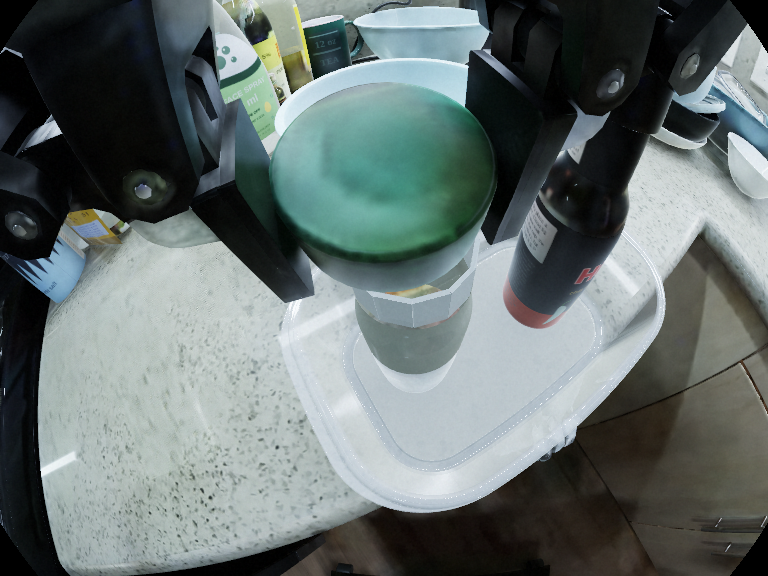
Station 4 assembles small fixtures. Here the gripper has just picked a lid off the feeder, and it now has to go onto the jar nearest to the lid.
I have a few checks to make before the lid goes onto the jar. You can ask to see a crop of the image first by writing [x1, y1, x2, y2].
[210, 50, 550, 390]
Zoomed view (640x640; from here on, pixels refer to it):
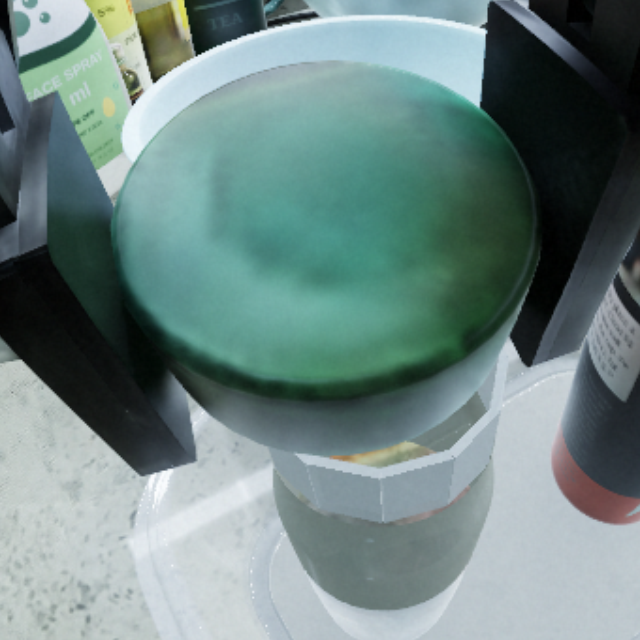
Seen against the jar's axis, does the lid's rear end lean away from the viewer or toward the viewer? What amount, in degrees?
15° toward
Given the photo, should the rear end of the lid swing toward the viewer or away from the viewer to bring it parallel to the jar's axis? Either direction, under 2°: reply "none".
away
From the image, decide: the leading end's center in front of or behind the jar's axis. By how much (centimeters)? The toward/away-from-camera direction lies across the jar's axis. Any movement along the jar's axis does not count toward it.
0.13 cm in front
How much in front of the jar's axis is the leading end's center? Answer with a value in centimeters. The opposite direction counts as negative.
0.13
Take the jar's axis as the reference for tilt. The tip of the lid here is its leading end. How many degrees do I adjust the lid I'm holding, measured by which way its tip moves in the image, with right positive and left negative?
2°
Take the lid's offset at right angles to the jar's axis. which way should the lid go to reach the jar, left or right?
right
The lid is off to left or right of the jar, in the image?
Left
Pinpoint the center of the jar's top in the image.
[377, 361]
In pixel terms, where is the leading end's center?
[332, 282]
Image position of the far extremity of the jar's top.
[365, 273]
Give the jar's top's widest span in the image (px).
260
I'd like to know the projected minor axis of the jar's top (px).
202
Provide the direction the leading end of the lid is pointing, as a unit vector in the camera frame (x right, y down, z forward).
[0.06, 0.28, 0.96]
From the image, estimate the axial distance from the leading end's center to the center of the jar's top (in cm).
1.67
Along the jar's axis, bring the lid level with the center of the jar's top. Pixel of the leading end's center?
[345, 371]
